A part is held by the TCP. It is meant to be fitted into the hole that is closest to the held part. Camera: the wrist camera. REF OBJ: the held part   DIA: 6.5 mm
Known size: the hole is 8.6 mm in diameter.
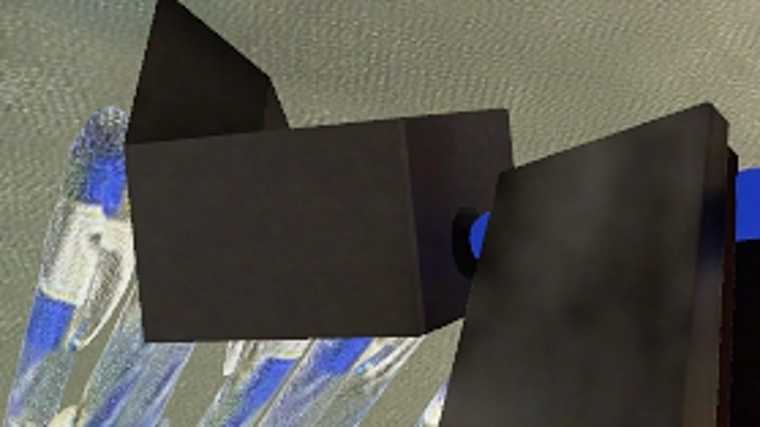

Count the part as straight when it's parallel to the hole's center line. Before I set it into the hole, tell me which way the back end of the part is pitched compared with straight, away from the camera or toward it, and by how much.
Toward the camera by 16°
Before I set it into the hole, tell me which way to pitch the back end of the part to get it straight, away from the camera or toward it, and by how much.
Away from the camera by 16°
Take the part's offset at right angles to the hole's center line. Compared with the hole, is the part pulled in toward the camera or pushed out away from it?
Pulled in
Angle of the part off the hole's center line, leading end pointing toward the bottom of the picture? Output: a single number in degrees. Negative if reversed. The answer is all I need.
3
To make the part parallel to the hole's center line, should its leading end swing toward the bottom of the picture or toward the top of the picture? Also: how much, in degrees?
up, 3°
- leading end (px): (481, 240)
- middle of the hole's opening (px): (469, 241)
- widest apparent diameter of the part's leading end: 53 px
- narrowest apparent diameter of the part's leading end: 35 px
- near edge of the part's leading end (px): (463, 242)
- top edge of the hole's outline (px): (467, 203)
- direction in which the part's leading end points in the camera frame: [-0.77, 0.16, 0.61]
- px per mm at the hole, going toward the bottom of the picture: 8.9
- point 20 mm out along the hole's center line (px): (637, 232)
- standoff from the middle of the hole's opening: 3.5 mm
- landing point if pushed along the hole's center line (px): (452, 242)
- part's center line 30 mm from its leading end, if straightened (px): (752, 225)
